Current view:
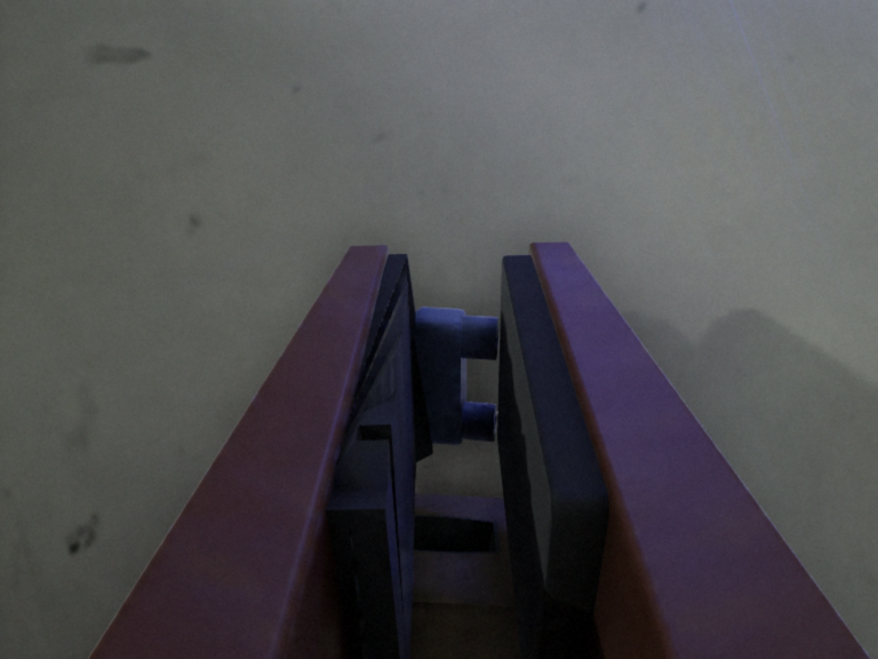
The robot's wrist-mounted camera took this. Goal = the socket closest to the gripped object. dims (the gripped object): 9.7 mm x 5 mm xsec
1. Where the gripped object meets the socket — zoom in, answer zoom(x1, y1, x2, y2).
zoom(180, 209, 630, 659)
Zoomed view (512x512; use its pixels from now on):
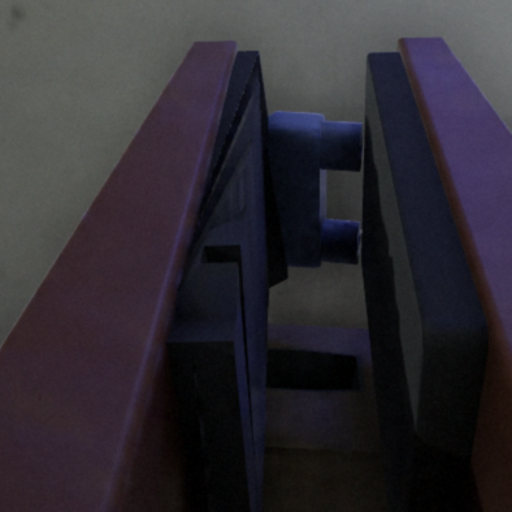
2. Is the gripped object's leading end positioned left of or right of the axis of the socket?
left
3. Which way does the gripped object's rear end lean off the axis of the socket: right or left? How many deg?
left, 5 deg
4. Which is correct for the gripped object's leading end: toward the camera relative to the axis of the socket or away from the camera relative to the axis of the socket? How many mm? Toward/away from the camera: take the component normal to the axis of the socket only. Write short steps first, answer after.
Leading end at (315,259), socket at (309,369)
Gap along the axis ≈ 9.0 mm
Pushed straight in, it lands at (308,324)
Its miss has a component of 44.5 px away from the camera
Scale that way ≈ 5.88 px/mm
Offset = 44.5 / 5.88 = 7.6 mm
=> away, 7.6 mm
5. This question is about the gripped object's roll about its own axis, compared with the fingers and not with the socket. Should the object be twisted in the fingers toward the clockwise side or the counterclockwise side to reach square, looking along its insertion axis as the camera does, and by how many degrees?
the counterclockwise side, 8 degrees
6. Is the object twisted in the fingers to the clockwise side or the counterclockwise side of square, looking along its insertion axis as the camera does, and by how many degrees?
the clockwise side, 8 degrees
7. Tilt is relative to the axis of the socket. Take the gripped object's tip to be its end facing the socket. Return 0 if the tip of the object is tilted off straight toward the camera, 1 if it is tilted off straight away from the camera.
1
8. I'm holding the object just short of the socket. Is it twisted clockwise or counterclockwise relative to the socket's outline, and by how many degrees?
Clockwise, 10 degrees.
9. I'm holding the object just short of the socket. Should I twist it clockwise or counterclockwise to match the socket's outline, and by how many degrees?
Counterclockwise, 10 degrees.
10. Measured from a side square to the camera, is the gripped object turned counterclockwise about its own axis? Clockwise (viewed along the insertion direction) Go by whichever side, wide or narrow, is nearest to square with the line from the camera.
no
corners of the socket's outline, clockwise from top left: (260,348), (356,353), (361,392), (258,387)
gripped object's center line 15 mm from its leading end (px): (313,148)
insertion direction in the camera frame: [-0.08, 0.93, 0.37]
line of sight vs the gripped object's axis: 46 deg
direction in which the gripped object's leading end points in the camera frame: [0.03, 0.84, 0.54]
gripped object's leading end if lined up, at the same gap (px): (317,299)
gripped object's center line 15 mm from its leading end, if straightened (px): (328,135)
